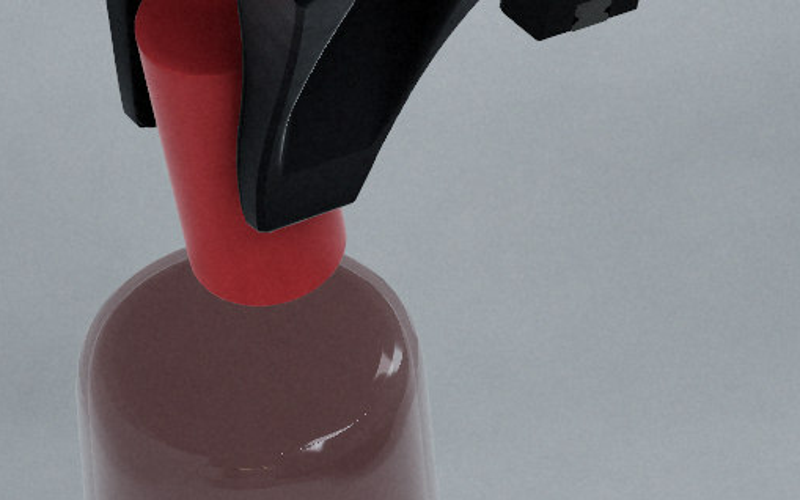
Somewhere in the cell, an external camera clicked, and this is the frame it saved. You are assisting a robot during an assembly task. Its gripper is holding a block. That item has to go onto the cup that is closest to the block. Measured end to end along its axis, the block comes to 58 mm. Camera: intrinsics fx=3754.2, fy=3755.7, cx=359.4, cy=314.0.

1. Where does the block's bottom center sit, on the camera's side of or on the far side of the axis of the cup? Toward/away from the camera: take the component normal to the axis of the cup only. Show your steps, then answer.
Bottom at [268, 246], cup at [247, 340]
Gap along the axis ≈ 3.4 mm
Pushed straight on, it lands at [269, 261]
Its miss has a component of 77.0 px away from the camera
Scale that way ≈ 4.0 px/mm
Offset = 77.0 / 4.0 = 19.2 mm
Final answer: Far side
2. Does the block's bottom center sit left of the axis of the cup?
No
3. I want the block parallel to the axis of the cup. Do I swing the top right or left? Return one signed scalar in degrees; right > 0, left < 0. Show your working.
Bottom at [268, 246]
50 mm back along its center line: [224, 49]
If it were straight, that would be at [250, 27]
The difference has a component of 27.6 px left
At about 6.06 px/mm, that's 27.6 / 6.06 = 4.6 mm
Its top leans asin(4.6 / 50) = 5° that way, so its bottom points right
Final answer: 5
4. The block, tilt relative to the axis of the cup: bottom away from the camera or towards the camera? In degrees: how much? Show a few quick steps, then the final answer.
Bottom at [268, 246]
50 mm back along its center line: [224, 49]
If it were straight, that would be at [250, 27]
The difference has a component of 18.2 px towards the camera
At about 3.9 px/mm, that's 18.2 / 3.9 = 4.7 mm
Its top leans asin(4.7 / 50) = 5° that way, so its bottom points away from the camera
Final answer: 5 degrees away
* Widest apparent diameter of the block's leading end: 160 px
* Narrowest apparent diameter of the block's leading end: 119 px
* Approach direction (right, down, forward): [0.04, 0.71, 0.70]
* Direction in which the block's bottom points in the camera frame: [0.12, 0.64, 0.76]
